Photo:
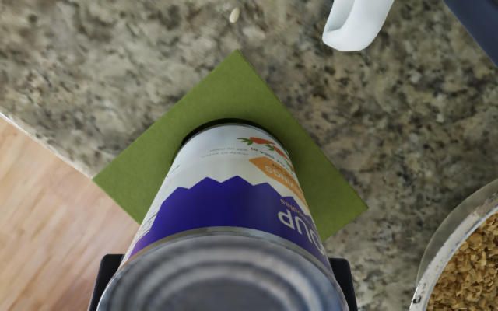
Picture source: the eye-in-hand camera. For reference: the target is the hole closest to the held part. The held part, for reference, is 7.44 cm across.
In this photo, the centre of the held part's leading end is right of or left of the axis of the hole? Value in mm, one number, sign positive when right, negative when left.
1.1
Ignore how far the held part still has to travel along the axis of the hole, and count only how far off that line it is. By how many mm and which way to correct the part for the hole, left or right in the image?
1.1 mm left
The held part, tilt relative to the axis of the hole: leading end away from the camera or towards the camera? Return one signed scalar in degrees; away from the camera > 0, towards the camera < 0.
-3
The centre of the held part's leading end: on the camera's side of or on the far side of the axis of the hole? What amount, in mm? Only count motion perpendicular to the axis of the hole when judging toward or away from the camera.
Far side, 0.7 mm
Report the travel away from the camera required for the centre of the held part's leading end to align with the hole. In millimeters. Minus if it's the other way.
-0.7
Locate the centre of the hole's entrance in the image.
(231, 179)
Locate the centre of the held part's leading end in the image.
(233, 183)
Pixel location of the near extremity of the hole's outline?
(235, 118)
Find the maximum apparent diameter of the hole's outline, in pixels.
124 px
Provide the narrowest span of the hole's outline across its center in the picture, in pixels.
116 px
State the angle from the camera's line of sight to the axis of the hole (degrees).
21°
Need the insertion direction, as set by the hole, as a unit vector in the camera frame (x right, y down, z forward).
[-0.02, -0.29, 0.96]
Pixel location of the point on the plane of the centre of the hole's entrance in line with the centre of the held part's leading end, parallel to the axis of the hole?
(233, 180)
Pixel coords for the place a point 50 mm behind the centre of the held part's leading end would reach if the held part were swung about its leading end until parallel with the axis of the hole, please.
(230, 223)
